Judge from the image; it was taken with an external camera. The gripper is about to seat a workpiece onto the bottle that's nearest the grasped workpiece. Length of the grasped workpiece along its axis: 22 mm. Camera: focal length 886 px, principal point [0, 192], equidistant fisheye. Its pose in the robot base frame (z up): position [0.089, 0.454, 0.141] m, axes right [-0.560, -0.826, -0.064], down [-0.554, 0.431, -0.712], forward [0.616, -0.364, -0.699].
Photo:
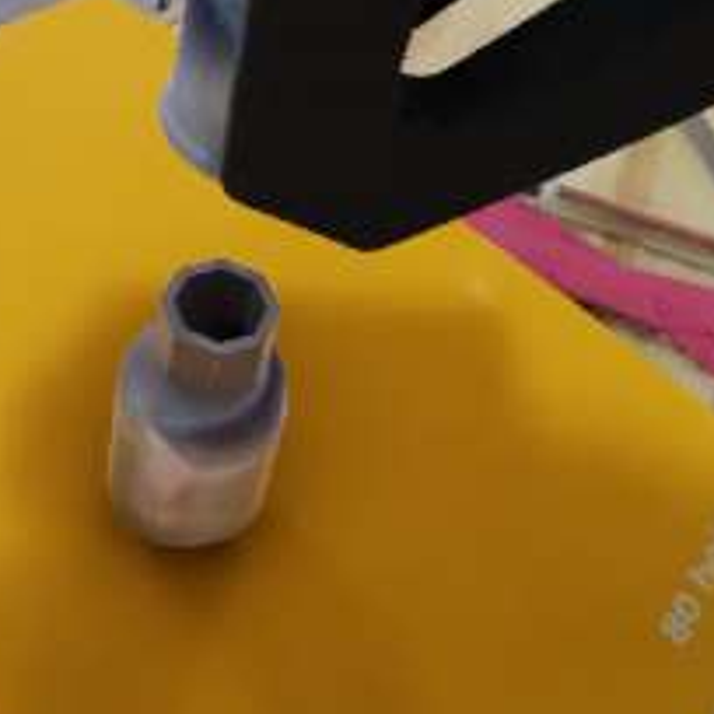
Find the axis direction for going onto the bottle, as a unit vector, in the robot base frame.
[0.00, 0.00, -1.00]
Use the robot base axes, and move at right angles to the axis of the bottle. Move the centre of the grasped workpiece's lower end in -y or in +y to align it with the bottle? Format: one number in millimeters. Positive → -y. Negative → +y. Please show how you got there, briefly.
Move right ≈ -0.3 mm, along [-0.79, -0.61, 0.00]
Move away from the camera ≈ -0.5 mm, along [0.61, -0.79, 0.00]
y: -0.3 × -0.61 + -0.5 × -0.79 = 0.6 mm
=> -0.6
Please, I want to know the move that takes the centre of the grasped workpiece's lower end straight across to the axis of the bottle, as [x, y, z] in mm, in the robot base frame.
[0.0, 0.6, 0.0]
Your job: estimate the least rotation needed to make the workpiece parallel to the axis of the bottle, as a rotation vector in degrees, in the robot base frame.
[-3, 4, 0]
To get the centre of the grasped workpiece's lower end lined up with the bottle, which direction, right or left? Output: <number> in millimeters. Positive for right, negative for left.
-0.3
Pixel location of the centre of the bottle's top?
[220, 304]
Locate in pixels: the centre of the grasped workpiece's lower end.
[256, 126]
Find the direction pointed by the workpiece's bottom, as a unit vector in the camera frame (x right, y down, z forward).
[-0.01, 0.70, 0.72]
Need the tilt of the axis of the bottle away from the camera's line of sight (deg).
39°
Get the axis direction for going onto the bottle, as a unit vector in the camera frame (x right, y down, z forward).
[0.06, 0.71, 0.70]
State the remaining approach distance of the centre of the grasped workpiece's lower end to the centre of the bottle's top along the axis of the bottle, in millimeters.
23.7 mm
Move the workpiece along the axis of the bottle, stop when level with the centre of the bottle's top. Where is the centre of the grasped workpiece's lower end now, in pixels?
[224, 301]
